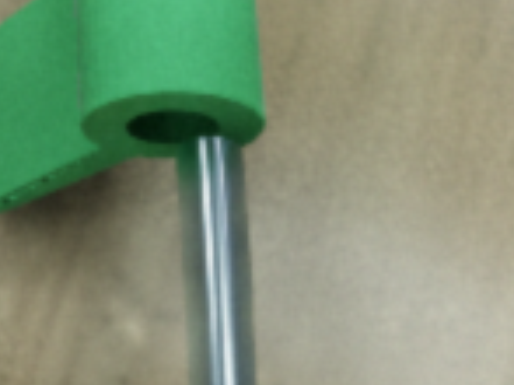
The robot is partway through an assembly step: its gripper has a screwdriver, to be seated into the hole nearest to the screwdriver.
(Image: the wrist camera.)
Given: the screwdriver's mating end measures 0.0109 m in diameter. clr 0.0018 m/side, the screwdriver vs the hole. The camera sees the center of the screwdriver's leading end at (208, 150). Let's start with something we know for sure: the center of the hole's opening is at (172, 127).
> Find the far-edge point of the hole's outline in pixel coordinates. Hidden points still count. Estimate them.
(174, 144)

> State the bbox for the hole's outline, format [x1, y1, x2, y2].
[125, 109, 219, 144]

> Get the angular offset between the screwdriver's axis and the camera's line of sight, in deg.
62

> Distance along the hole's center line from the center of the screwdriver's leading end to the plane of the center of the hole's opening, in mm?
1.6 mm

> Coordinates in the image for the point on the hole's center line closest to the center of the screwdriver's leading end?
(173, 136)

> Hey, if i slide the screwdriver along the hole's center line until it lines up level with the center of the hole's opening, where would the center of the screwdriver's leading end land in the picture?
(208, 141)

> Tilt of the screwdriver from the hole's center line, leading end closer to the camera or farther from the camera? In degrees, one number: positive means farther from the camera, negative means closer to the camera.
7

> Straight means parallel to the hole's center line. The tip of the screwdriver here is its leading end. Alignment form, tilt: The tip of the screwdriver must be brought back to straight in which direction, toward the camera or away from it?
The tip must be brought back 7° toward the camera.

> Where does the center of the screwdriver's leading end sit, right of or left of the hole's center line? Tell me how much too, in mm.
5.5 mm right

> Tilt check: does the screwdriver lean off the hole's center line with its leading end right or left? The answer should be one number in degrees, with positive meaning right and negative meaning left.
-1

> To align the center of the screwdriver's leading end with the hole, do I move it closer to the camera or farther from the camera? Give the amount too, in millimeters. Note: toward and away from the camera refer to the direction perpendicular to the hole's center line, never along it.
6.3 mm closer

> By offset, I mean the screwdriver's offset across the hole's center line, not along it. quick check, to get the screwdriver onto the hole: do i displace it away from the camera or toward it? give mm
toward the camera, 6.3 mm
